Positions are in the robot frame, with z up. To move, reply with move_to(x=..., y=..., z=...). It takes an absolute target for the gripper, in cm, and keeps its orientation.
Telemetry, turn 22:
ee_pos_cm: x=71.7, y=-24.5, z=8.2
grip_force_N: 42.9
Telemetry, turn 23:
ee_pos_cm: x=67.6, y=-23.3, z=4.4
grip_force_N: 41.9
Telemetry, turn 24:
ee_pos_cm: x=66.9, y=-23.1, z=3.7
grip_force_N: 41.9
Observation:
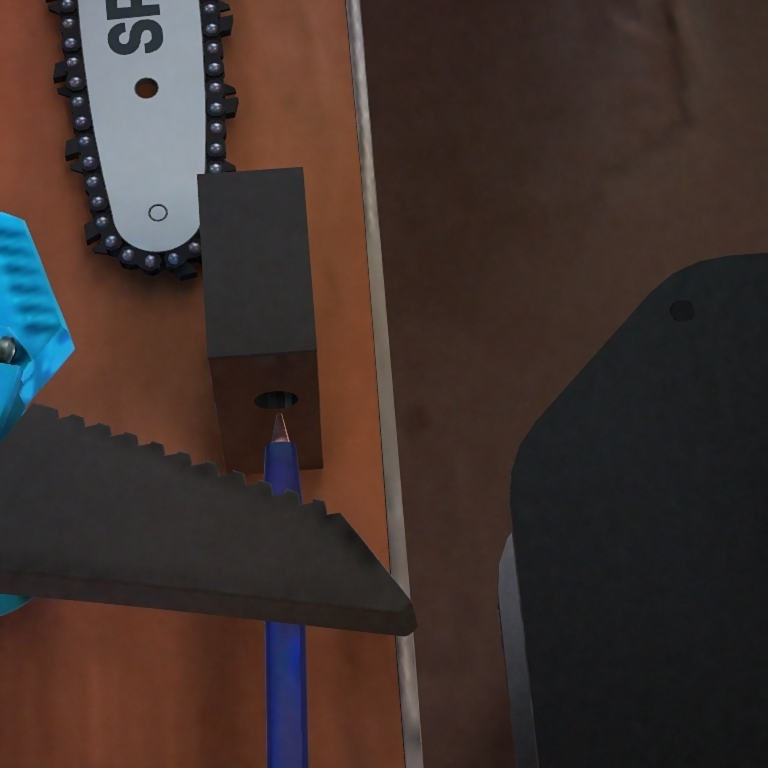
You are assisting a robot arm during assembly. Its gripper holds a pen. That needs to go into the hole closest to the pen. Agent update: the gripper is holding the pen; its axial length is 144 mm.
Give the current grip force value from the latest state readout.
41.9 N

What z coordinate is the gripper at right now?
3.7
